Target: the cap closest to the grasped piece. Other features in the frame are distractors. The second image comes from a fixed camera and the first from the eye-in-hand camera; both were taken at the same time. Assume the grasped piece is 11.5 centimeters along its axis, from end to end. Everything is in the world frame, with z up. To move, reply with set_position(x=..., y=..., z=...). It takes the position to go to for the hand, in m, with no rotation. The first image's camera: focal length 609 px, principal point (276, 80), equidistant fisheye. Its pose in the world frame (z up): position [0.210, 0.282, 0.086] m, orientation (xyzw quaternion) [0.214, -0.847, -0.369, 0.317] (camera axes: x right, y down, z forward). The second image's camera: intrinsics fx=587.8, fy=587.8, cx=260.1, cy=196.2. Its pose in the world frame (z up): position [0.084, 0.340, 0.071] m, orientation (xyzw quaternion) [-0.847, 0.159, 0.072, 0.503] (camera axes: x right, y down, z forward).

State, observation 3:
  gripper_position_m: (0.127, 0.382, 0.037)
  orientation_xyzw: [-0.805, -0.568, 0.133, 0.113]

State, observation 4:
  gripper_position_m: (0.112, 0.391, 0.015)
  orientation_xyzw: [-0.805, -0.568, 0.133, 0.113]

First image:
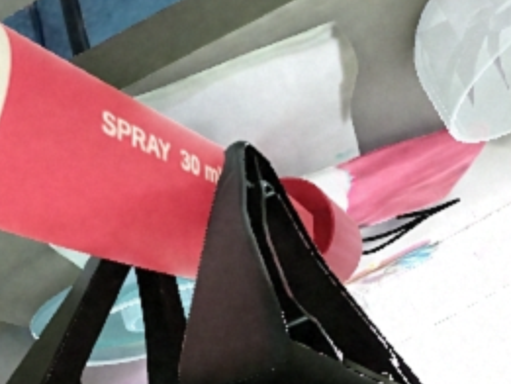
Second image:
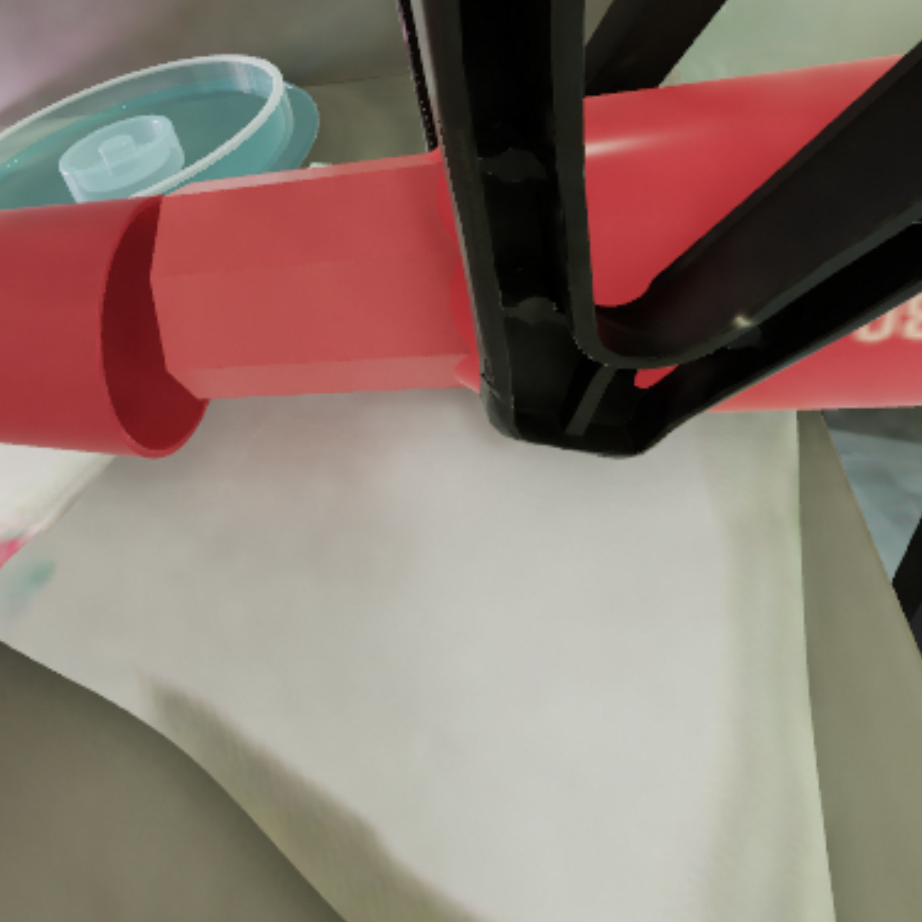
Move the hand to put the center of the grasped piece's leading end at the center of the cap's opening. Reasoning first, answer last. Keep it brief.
Now at (0.112, 0.391, 0.015)
Move by (-0.004, -0.001, -0.003)
x: 0.112 - 0.004 = 0.108
y: 0.391 - 0.001 = 0.390
z: 0.015 - 0.003 = 0.012
So: set_position(x=0.108, y=0.390, z=0.012)

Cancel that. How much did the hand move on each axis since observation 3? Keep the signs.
(-0.015, 0.009, -0.022)
